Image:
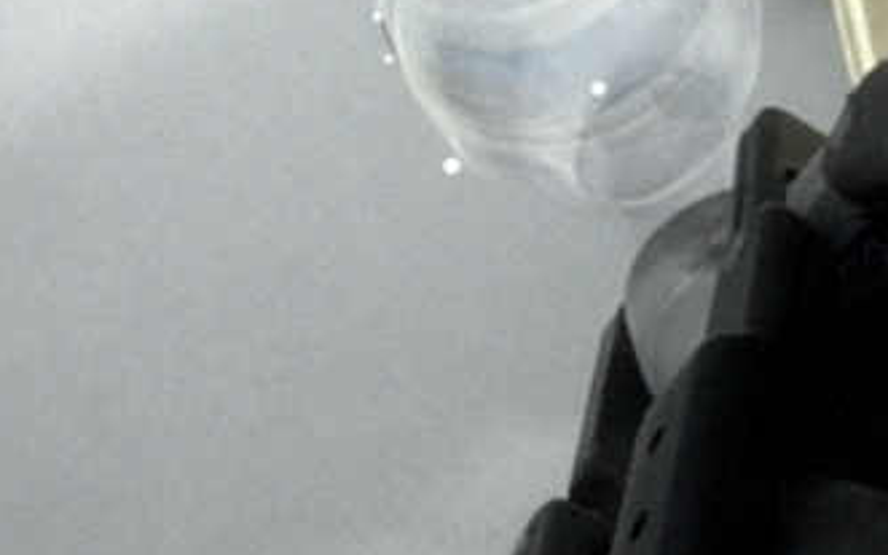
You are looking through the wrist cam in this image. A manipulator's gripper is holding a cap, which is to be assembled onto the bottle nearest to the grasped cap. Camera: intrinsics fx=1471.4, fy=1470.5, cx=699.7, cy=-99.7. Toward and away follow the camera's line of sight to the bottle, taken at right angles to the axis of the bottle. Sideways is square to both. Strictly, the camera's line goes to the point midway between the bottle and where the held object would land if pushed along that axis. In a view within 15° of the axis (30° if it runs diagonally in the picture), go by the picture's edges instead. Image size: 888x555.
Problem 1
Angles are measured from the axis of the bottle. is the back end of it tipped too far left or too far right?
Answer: left

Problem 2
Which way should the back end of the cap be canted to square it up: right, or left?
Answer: It should be canted right.

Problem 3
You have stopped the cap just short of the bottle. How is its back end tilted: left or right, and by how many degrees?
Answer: Left, 6°

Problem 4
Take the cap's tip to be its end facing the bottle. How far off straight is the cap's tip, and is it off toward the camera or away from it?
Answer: 3°, away from the camera
